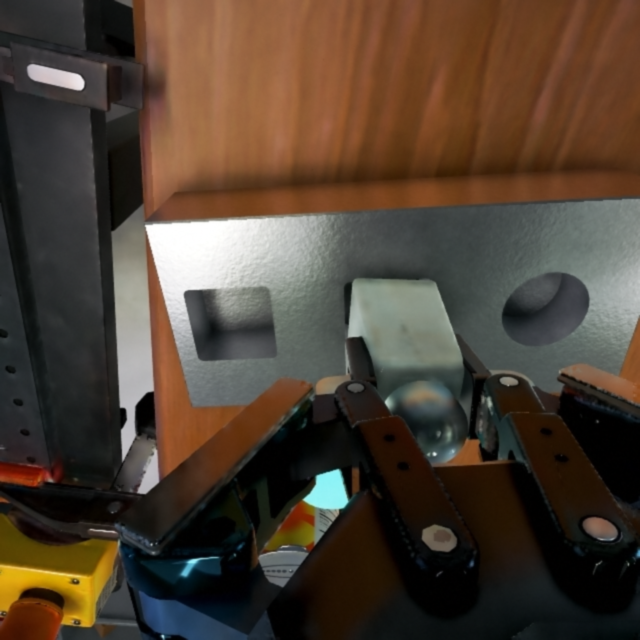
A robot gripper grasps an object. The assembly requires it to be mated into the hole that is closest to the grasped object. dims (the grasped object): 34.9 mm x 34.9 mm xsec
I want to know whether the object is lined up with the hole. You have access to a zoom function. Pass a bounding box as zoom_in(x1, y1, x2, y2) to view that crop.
zoom_in(240, 220, 580, 560)
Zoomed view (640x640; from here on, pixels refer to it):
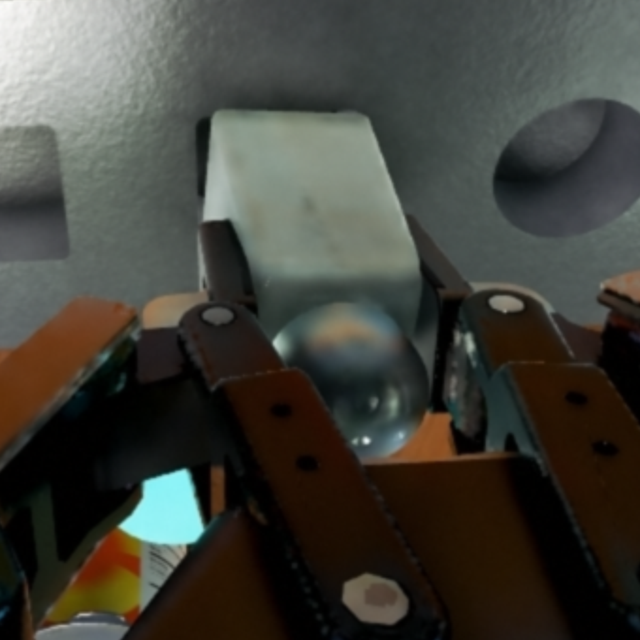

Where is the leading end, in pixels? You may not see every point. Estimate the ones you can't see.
(281, 178)

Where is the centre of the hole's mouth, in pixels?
(276, 185)

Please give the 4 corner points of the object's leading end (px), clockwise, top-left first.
(211, 107), (369, 111), (345, 243), (200, 240)

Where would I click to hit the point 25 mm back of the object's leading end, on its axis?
(300, 238)

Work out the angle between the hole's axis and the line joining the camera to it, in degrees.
31.3

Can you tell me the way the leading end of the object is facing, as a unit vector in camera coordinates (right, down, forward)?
[-0.02, -0.50, 0.86]

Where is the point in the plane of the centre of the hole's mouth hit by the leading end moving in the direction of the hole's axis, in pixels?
(280, 172)

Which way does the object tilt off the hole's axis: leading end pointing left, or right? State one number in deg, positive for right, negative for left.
-1.4

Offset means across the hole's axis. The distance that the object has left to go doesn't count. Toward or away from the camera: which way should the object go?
Away from the camera

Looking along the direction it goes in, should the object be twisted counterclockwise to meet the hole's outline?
Yes.

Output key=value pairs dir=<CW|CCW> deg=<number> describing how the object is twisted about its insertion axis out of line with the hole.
dir=CW deg=5.6

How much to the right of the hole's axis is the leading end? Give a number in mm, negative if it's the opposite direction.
1.5

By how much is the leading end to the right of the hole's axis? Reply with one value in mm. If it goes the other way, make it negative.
1.5

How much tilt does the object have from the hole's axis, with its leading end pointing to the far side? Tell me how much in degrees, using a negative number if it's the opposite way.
0.0

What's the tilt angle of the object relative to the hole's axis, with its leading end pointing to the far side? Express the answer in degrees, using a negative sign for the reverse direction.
0.0

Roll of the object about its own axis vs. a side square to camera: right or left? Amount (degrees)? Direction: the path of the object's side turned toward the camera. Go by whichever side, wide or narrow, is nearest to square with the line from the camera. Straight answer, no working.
21.4° right
